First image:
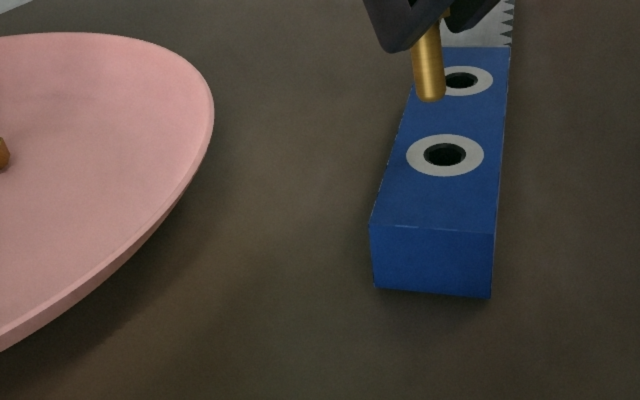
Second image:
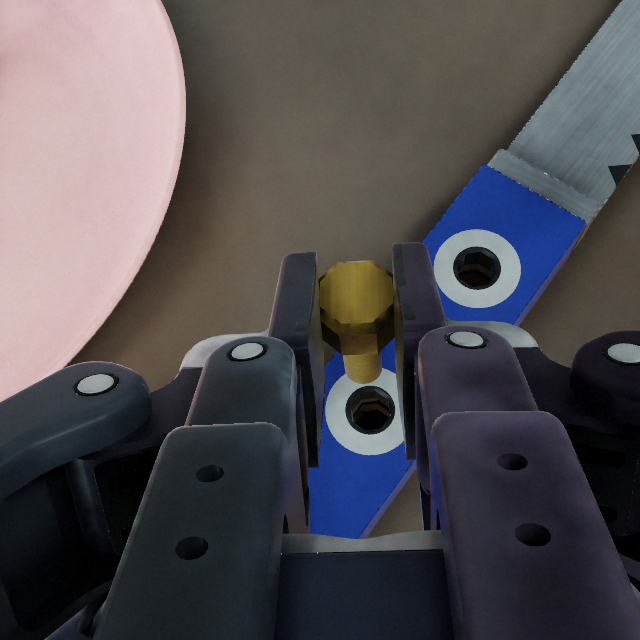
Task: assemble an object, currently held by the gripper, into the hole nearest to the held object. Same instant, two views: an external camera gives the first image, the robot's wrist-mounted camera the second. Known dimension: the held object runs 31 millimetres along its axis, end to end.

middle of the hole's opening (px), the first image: (444, 154)
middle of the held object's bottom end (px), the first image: (432, 98)
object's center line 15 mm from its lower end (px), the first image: (425, 43)
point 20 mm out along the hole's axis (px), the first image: (444, 89)
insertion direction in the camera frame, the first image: [0.11, 0.79, 0.60]
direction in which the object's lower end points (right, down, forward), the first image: [0.19, 0.89, 0.42]
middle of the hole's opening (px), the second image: (369, 409)
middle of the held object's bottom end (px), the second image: (363, 371)
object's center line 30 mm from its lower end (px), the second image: (356, 294)
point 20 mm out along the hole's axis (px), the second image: (366, 389)
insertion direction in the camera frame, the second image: [0.10, 0.33, 0.94]
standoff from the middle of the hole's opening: 15.2 mm
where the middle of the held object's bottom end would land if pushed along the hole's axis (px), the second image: (366, 388)
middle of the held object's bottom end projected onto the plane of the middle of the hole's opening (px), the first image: (432, 146)
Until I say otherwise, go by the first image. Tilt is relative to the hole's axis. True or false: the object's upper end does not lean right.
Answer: true
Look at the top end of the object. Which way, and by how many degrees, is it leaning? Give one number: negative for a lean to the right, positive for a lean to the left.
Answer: +6°
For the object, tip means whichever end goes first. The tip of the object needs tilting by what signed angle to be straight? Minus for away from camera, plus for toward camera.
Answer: -11°
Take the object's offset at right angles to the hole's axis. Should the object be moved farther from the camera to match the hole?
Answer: No
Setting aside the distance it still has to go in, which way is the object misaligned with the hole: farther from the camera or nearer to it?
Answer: Farther
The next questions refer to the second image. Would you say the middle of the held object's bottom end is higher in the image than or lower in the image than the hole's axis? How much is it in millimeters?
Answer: higher, 5.1 mm
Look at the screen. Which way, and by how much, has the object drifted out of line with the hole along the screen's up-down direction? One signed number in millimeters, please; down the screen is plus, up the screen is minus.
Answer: -5.1 mm
